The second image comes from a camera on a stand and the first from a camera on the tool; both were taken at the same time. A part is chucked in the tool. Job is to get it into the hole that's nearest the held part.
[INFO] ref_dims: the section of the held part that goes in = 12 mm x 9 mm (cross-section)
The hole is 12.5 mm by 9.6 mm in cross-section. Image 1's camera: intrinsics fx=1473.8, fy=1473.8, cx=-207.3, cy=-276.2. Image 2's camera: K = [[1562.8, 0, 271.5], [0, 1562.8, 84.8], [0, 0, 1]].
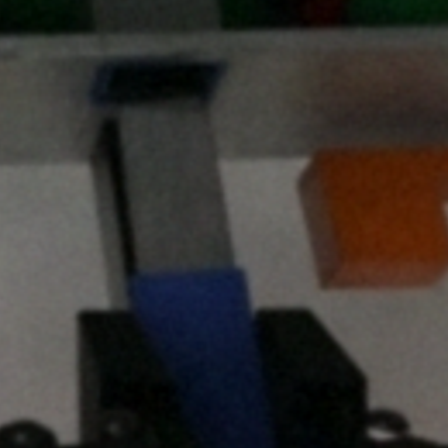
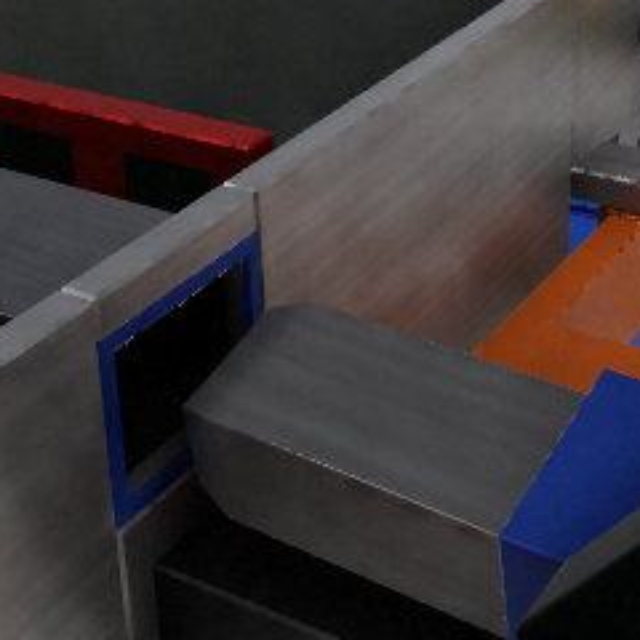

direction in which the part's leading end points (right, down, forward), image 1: [0.00, -0.81, 0.59]
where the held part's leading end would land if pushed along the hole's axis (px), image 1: (158,85)
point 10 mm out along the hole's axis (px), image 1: (169,155)
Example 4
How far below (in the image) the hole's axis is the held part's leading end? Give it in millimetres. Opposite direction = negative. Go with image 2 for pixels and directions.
0
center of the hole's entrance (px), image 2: (191,376)
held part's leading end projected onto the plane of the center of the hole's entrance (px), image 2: (193,380)
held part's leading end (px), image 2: (233,393)
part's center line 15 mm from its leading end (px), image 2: (434,471)
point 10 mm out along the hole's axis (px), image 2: (318,418)
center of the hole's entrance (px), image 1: (157,84)
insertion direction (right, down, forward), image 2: [-0.83, -0.17, 0.54]
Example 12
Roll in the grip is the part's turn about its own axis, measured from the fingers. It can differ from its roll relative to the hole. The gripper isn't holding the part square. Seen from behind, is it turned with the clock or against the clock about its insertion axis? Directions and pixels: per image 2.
It's turned against the clock.
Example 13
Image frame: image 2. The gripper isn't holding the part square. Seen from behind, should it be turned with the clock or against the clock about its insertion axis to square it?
It should be turned with the clock.
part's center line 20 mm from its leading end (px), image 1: (184,259)
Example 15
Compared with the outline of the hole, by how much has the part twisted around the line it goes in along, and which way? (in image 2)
Anticlockwise, 13°.
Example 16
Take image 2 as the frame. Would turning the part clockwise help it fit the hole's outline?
Yes.
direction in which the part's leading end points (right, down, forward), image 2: [-0.82, -0.21, 0.53]
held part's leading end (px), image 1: (161,108)
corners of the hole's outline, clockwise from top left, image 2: (121,354), (244,266), (252,394), (135,492)
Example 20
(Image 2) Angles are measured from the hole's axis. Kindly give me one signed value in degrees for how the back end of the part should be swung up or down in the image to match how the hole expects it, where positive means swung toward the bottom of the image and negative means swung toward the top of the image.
-2°
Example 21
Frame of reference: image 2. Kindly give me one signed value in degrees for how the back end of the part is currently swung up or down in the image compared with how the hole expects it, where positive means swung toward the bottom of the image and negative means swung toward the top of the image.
+2°
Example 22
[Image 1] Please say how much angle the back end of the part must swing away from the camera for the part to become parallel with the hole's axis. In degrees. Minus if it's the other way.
-2
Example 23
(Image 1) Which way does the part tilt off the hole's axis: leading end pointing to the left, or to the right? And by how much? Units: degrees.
1° right
